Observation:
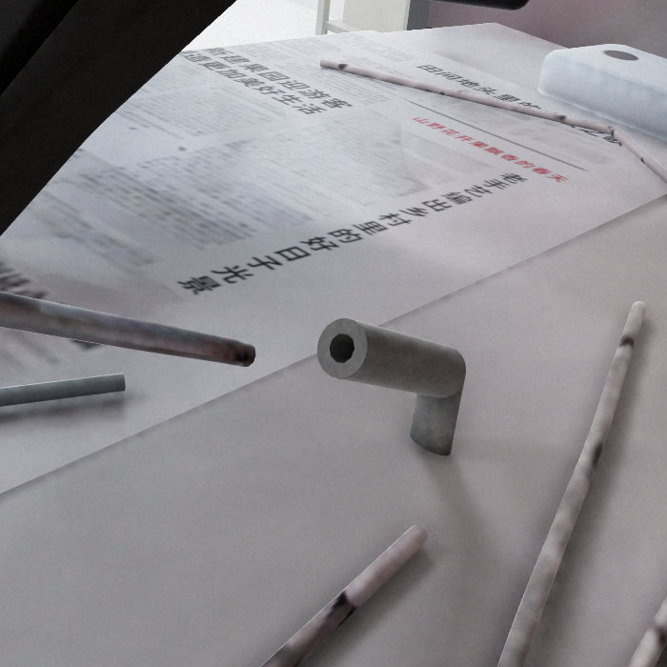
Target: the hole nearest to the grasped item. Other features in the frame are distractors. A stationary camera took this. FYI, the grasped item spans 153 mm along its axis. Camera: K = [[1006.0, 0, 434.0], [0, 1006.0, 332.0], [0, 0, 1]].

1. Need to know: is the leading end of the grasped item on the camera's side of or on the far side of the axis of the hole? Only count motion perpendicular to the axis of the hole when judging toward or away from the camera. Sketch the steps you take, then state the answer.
Leading end at (246, 354), hole at (341, 348)
Gap along the axis ≈ 25.2 mm
Pushed straight in, it lands at (323, 369)
Its miss has a component of 13.0 px away from the camera
Scale that way ≈ 3.87 px/mm
Offset = 13.0 / 3.87 = 3.4 mm
=> far side
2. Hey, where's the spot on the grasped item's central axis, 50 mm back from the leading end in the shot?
(29, 315)
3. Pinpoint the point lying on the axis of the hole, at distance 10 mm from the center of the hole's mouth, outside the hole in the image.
(313, 341)
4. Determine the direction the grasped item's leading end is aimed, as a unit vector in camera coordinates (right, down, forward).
[0.48, 0.14, 0.87]
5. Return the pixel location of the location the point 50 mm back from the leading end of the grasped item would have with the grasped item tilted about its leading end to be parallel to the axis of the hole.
(27, 312)
